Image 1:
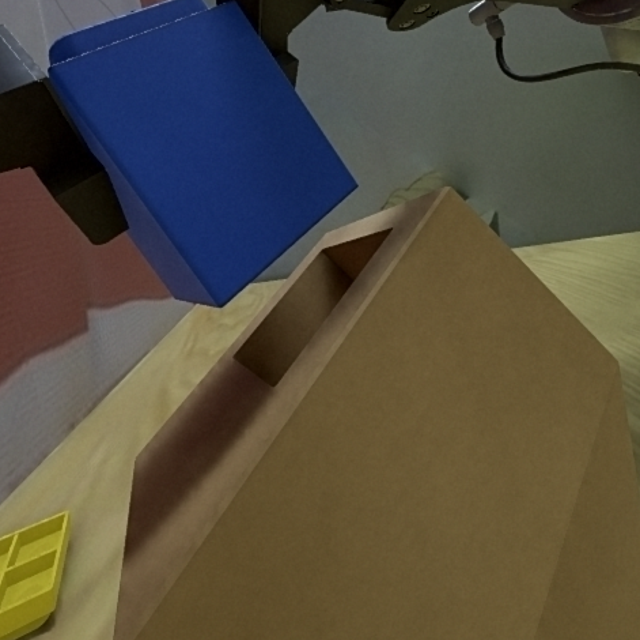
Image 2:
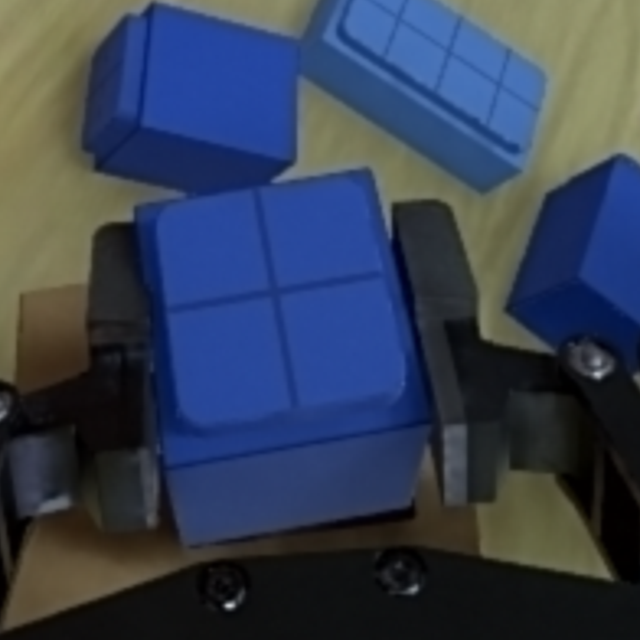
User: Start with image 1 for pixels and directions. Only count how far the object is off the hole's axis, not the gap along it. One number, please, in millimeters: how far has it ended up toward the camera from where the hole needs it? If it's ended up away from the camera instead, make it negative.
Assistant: +4.2 mm
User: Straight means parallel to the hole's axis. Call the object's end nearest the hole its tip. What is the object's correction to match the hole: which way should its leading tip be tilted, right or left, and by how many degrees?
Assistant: Right, 9 degrees
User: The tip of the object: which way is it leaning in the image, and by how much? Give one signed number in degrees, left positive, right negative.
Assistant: 9°
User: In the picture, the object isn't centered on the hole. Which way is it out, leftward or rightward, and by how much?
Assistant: Rightward, 1.0 mm
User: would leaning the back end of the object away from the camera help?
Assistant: yes
